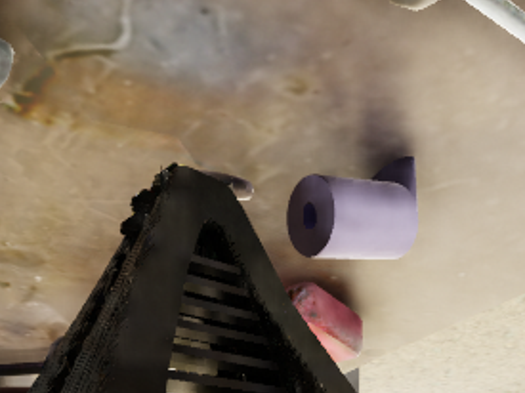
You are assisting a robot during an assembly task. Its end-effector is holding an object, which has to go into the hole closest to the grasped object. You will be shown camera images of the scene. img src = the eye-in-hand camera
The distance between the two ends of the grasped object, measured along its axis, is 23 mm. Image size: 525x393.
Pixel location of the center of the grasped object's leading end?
x=250, y=189
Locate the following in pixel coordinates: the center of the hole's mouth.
x=309, y=215
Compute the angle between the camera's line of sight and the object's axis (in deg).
51°
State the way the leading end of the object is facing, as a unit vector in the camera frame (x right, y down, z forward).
[0.71, 0.16, 0.69]
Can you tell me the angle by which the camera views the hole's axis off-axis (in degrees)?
54°
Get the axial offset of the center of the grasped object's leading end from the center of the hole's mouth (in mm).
18 mm
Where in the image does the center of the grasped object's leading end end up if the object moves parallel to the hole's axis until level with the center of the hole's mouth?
x=307, y=194
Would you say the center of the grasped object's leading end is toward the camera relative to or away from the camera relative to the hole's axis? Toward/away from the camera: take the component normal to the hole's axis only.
Away
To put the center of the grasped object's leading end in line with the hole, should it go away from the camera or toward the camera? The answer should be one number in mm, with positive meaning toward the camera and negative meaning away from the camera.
1
